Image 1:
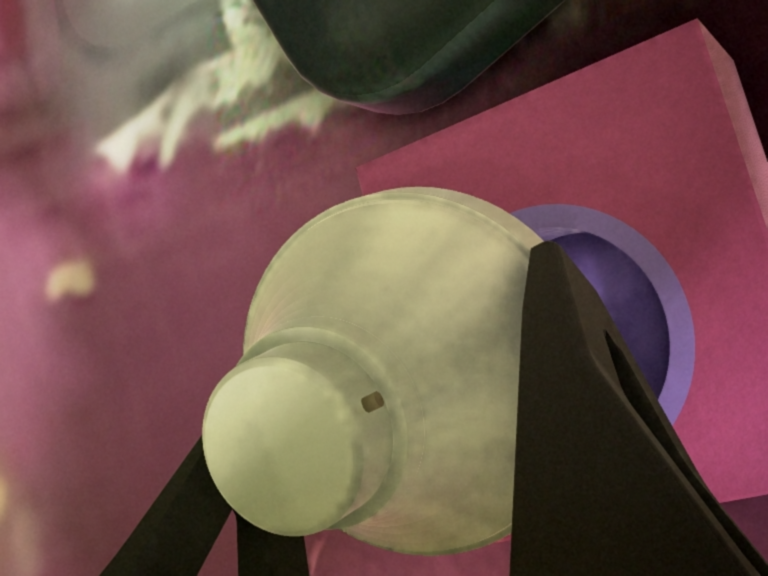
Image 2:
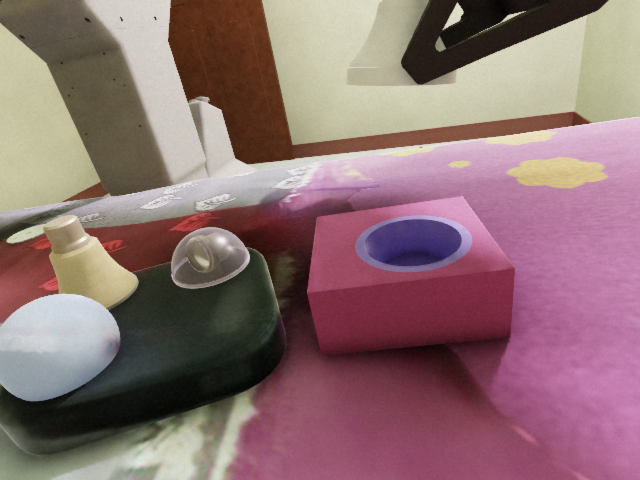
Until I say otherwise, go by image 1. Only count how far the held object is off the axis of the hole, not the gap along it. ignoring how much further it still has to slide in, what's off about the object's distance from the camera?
it's too close
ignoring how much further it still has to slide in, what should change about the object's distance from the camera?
make it farther
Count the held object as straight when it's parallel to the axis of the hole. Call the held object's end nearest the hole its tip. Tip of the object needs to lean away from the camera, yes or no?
No
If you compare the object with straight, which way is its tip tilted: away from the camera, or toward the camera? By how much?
Away from the camera, 5 degrees
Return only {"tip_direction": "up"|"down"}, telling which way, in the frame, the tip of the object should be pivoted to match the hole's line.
{"tip_direction": "down"}
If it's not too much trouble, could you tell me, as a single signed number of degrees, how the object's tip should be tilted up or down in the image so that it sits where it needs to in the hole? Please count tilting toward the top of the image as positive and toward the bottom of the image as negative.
-8°
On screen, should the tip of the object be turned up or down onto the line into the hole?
down
